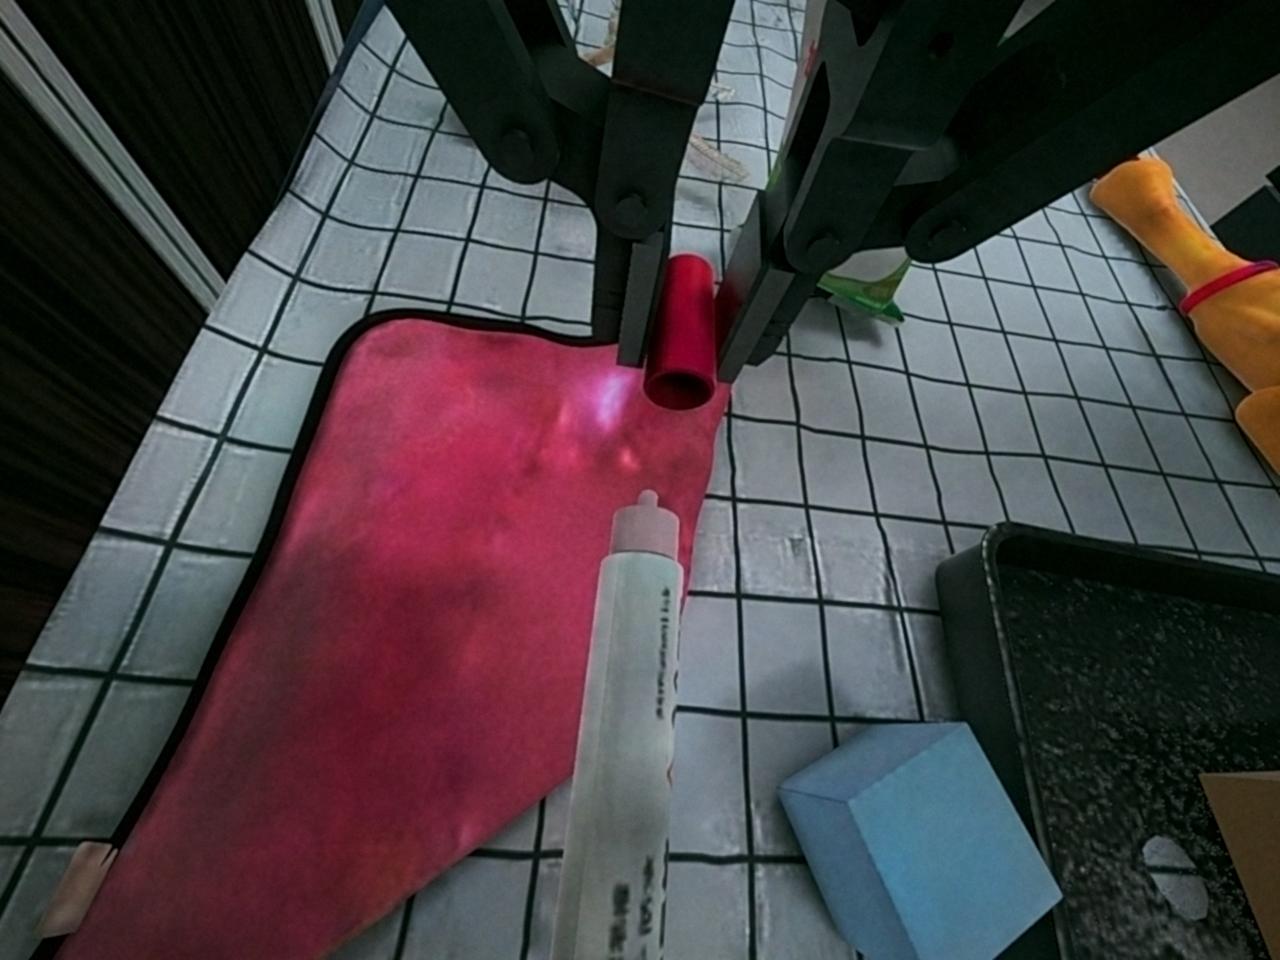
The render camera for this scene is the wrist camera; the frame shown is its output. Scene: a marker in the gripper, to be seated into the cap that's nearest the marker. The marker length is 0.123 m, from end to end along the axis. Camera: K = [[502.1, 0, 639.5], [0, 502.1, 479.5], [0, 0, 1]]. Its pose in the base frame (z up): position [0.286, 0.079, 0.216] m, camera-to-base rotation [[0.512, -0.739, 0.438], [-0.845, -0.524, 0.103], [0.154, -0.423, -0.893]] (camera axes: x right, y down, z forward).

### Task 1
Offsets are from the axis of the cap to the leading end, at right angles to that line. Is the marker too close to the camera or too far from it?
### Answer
Too close
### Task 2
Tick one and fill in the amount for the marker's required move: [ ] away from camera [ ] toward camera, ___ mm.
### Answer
Away from camera, 2.1 mm
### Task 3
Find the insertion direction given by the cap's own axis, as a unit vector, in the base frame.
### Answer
[0.90, 0.45, 0.00]
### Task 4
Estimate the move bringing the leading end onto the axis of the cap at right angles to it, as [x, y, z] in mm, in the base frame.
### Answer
[2.3, -4.6, -1.3]
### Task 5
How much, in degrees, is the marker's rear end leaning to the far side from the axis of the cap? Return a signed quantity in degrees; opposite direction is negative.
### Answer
-1
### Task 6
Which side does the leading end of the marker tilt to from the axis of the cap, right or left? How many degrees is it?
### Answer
0 deg
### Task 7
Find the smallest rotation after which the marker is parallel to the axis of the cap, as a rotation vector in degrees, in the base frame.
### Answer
[0, -1, 1]
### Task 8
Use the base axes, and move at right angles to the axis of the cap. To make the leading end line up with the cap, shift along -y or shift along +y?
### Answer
-y
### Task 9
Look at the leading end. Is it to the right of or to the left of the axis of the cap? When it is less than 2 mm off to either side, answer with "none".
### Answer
Left
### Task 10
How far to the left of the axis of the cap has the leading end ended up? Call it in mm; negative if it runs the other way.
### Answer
+4.8
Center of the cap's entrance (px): (678, 391)
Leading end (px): (649, 490)
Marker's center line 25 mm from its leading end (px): (637, 618)
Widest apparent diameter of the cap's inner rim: 62 px
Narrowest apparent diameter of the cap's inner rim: 37 px
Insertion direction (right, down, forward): [0.08, -0.90, 0.44]
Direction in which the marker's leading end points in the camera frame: [0.09, -0.89, 0.45]
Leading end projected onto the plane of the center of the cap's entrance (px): (657, 384)
